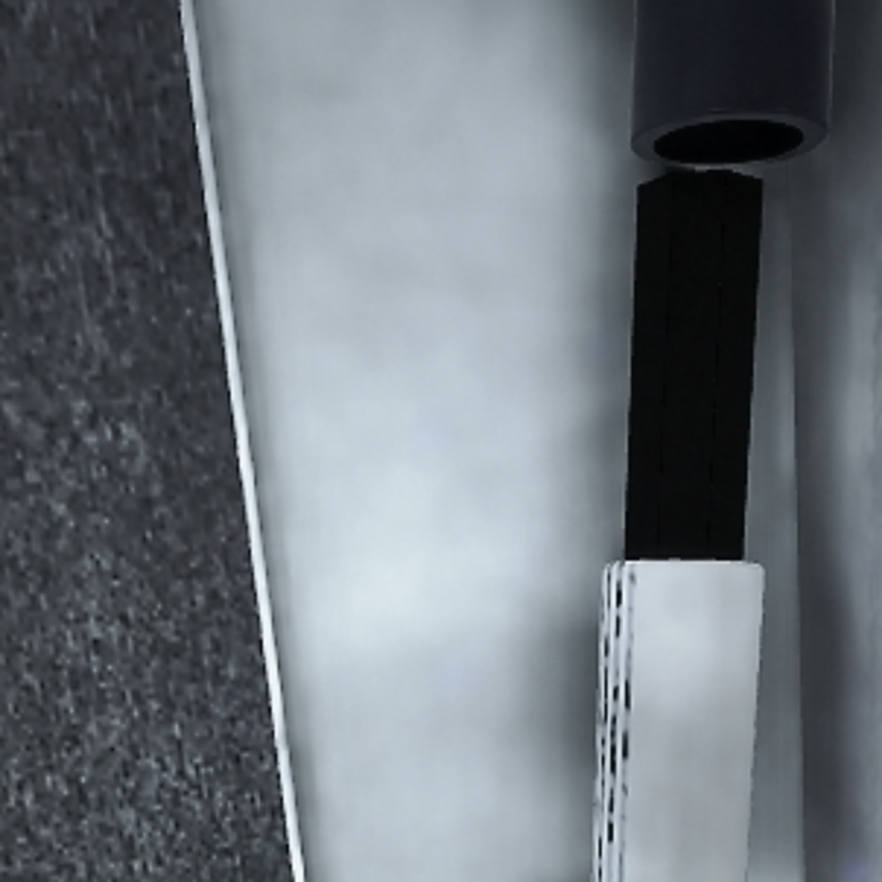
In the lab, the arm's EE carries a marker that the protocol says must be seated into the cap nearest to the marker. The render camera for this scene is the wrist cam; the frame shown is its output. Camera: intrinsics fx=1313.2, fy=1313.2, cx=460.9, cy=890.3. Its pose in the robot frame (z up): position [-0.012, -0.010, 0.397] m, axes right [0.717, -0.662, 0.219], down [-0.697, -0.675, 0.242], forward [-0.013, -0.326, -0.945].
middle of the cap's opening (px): (728, 139)
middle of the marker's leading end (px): (700, 191)
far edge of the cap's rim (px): (726, 160)
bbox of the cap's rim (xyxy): [652, 115, 804, 160]
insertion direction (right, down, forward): [-0.01, -0.97, -0.25]
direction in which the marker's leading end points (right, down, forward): [0.02, -0.98, -0.18]
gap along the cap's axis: 4.1 mm
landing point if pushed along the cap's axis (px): (701, 148)
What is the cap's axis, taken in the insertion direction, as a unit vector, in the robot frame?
[0.67, 0.74, 0.00]
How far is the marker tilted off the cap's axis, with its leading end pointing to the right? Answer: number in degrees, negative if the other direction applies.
1
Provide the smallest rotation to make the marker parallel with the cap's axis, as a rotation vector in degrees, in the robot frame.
[3, -2, 2]
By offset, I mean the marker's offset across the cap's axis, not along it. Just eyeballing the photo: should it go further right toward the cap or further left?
It should go further right.
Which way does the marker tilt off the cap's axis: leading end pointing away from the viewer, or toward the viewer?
away
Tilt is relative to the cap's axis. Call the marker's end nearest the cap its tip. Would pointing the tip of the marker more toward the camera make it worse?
No
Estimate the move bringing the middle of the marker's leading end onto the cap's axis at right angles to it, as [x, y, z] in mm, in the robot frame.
[1.1, -1.0, 3.4]
